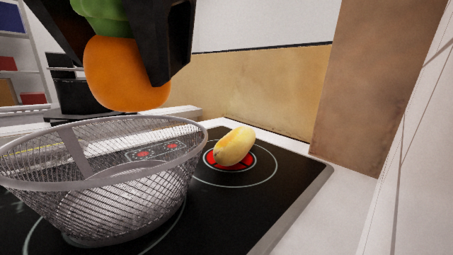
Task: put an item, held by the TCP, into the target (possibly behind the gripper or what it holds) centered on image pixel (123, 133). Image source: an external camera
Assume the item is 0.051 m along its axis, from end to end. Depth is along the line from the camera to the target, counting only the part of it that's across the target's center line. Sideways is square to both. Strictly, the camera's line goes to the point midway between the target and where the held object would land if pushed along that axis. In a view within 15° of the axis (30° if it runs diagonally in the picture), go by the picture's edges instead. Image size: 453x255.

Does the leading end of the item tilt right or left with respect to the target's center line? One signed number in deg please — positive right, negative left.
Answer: 3

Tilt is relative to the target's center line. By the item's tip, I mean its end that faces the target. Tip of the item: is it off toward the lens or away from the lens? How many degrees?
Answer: Away from the lens, 10°

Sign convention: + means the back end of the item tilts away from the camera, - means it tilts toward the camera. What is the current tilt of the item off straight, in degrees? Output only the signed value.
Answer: -10

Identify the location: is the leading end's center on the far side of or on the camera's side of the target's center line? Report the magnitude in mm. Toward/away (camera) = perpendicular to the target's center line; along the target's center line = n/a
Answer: Hard to tell from this view: somewhere between 29.0 mm to the camera's side and 18.0 mm to the camera's side. I'd look again from closer, or from another side.
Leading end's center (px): (137, 103)
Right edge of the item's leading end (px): (165, 100)
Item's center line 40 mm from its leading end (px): (123, 24)
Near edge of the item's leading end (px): (140, 113)
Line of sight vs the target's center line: 71°
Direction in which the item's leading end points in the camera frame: [-0.09, 0.87, 0.48]
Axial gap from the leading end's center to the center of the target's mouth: 27.1 mm
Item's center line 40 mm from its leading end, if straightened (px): (127, 26)
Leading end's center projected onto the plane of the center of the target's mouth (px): (142, 144)
